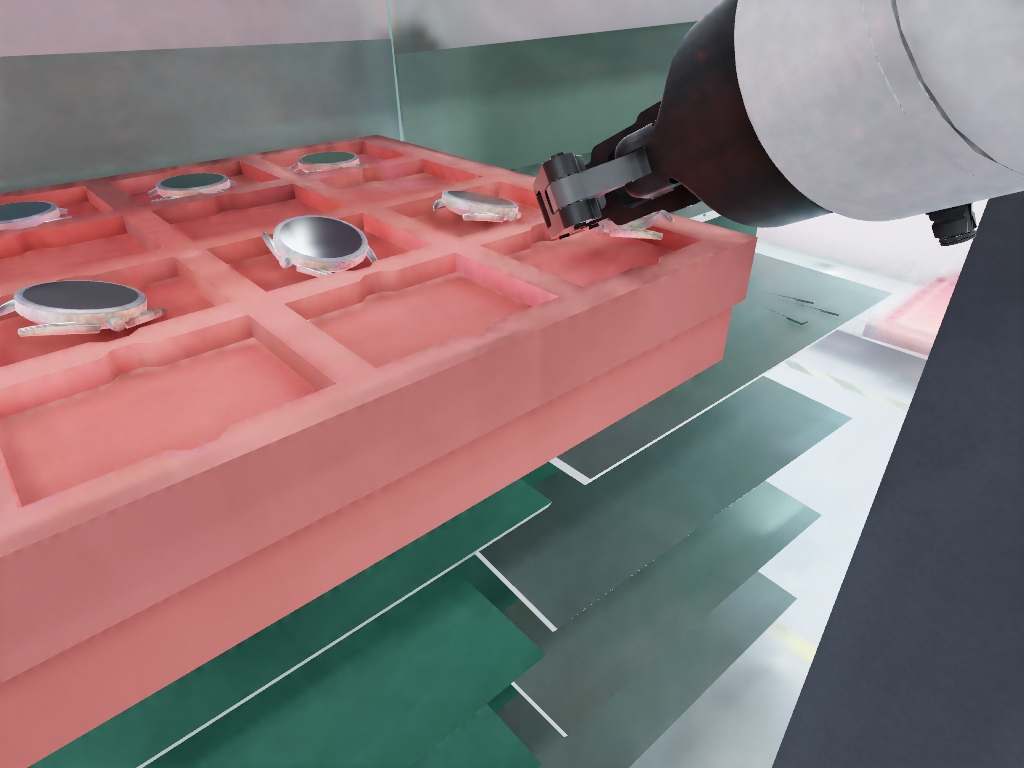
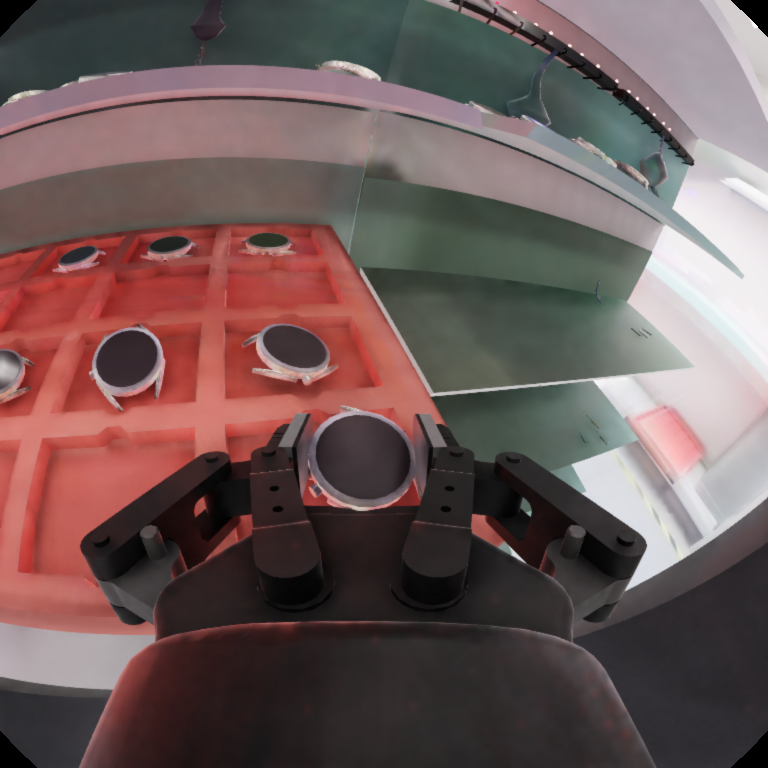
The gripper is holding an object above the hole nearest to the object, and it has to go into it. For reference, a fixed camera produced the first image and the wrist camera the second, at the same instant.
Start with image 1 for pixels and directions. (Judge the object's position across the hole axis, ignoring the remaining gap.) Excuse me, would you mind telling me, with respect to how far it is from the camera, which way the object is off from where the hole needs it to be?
Too far from the camera
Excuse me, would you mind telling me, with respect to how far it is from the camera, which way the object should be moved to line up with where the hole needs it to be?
Nearer the camera
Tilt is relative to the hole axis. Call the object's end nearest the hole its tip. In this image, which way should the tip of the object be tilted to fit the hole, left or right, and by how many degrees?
Right, 3 degrees
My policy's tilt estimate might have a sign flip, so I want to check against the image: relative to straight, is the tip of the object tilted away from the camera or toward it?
The tip is tilted away from the camera.
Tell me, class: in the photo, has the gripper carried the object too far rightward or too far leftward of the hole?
It has carried it too far rightward.
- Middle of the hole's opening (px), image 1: [591, 242]
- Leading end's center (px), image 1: [612, 220]
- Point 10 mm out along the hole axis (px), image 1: [592, 223]
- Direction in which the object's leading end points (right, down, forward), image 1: [-0.04, 0.79, 0.61]
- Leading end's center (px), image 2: [359, 465]
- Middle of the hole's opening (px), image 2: [329, 476]
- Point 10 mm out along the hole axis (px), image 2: [331, 464]
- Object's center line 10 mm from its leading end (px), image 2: [363, 455]
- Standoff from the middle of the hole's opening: 10 mm
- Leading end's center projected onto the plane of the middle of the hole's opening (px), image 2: [356, 476]
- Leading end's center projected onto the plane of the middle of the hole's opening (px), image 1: [611, 238]
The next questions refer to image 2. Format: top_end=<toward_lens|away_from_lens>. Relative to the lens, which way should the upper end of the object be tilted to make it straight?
top_end=away_from_lens
